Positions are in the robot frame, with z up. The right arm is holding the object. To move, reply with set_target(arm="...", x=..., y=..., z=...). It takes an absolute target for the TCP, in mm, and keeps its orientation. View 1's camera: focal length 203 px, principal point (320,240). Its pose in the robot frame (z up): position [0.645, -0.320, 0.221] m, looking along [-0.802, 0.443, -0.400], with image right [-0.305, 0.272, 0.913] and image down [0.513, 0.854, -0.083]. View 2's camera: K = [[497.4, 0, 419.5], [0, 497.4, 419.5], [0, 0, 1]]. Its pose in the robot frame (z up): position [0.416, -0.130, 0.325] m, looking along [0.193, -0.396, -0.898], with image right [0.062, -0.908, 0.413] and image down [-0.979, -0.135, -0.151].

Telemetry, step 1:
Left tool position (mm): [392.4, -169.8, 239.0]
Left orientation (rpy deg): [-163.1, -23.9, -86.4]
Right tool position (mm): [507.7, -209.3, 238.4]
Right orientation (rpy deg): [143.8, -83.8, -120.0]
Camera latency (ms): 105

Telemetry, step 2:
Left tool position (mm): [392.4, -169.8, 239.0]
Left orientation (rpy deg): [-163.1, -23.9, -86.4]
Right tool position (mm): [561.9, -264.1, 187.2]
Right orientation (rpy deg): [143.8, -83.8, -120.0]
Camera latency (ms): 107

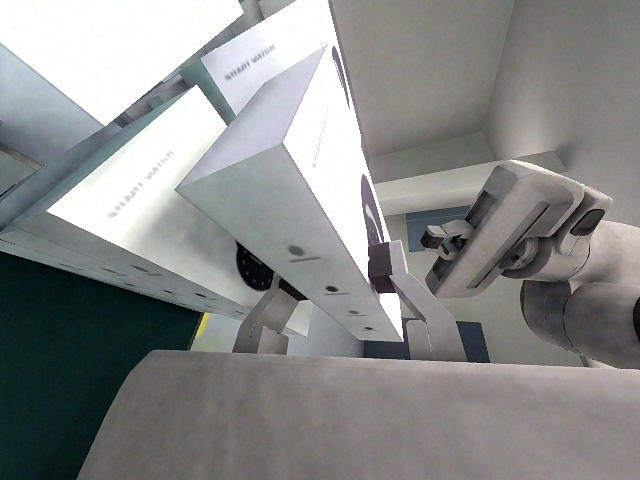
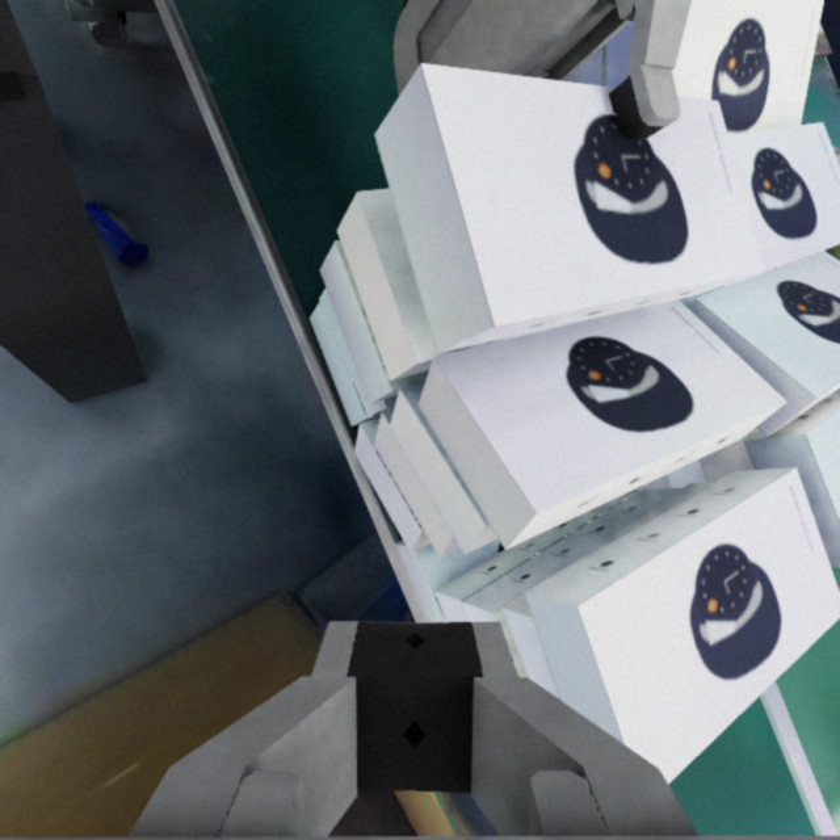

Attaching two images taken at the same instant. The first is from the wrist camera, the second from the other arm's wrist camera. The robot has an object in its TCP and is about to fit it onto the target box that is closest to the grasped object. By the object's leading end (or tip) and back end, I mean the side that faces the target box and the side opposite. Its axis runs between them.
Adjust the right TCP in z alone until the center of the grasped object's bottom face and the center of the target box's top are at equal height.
set_target(arm="right", x=561.9, y=-264.1, z=152.6)

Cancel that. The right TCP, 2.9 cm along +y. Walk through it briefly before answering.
Now at [561.9, -264.1, 187.2]
Move by [0.0, 29.0, 0.0]
x: 561.9 + 0.0 = 561.9
y: -264.1 + 29.0 = -235.1
z: 187.2 + 0.0 = 187.2
Answer: set_target(arm="right", x=561.9, y=-235.1, z=187.2)
